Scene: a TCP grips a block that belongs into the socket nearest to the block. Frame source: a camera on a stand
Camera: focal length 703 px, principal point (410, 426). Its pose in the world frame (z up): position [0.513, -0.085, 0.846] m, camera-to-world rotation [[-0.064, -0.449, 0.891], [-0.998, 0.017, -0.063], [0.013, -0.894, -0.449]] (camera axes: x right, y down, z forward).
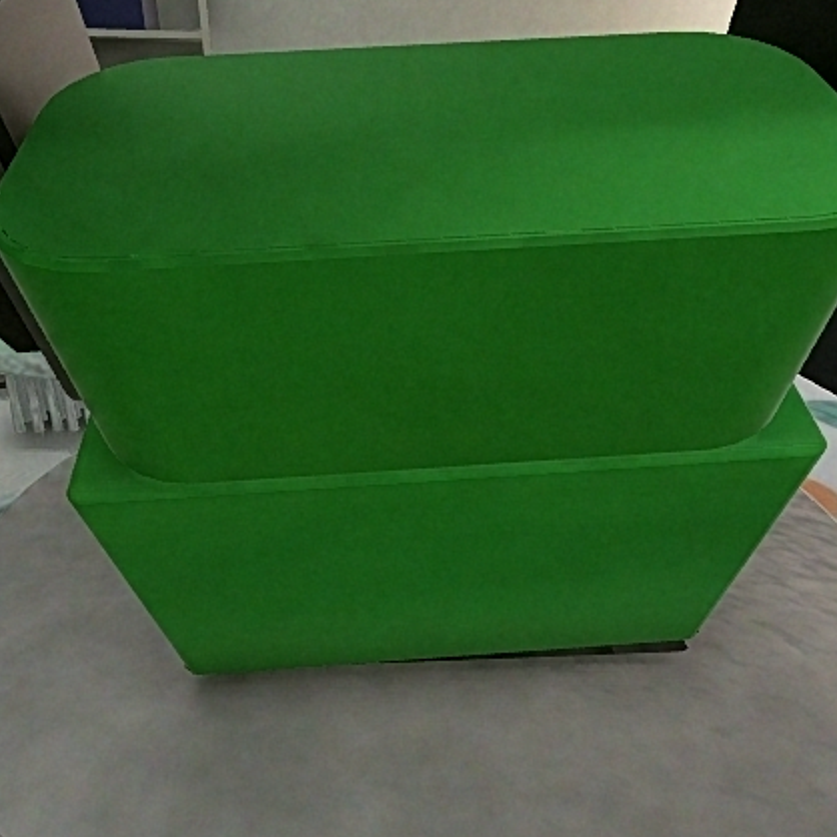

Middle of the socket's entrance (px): (421, 516)
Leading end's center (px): (425, 454)
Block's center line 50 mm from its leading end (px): (422, 135)
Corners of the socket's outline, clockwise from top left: (253, 431), (561, 426), (690, 651), (182, 670)
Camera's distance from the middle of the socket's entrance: 11.9 cm
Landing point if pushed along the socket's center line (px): (422, 538)
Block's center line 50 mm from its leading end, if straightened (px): (434, 83)

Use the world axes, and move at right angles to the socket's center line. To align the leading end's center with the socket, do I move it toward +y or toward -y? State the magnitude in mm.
-y, 0.3 mm

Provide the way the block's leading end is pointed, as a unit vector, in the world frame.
[0.40, -0.06, -0.92]

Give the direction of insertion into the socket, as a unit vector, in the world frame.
[0.00, 0.00, -1.00]

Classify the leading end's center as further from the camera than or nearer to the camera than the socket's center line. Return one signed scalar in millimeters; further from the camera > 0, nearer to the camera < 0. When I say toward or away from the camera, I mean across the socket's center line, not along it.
-6.2

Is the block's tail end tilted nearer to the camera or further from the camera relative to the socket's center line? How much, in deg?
Nearer, 24°

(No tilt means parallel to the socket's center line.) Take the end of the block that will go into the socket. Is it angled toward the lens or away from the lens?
Away from the lens

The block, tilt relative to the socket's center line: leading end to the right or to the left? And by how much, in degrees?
Right, 1°

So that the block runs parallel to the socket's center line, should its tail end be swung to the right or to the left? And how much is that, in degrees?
Right, 1°

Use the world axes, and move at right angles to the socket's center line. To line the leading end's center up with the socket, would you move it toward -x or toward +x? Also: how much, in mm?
+x, 6.2 mm

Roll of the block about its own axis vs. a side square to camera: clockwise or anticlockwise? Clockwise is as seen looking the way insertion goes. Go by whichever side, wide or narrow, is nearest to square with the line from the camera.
Anticlockwise
